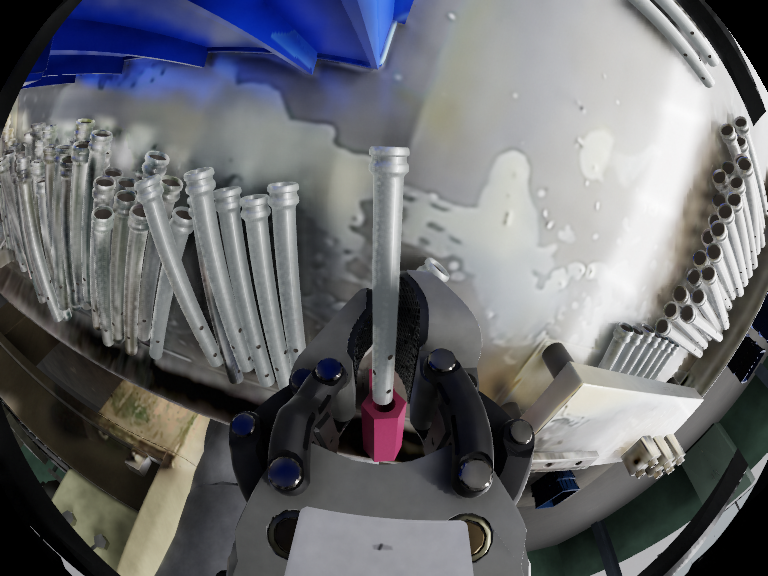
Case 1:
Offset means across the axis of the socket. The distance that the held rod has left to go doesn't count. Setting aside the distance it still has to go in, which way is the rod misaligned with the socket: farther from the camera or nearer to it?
Farther

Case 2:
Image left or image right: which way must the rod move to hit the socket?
Image right

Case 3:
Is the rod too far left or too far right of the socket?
left

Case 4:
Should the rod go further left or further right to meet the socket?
right
